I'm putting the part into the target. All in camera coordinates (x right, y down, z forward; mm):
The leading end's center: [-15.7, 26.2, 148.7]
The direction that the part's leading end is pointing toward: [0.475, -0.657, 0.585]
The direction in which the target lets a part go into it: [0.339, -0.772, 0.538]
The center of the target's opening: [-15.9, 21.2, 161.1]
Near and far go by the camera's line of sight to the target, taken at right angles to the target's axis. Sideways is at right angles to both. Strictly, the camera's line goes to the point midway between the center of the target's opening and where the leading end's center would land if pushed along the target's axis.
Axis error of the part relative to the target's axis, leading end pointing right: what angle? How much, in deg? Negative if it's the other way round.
+10
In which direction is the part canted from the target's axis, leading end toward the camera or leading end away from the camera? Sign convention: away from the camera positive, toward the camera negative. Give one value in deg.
+4
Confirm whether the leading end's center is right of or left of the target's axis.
right
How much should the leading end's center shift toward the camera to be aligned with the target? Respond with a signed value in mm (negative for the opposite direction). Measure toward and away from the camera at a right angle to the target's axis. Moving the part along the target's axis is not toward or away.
-8.1
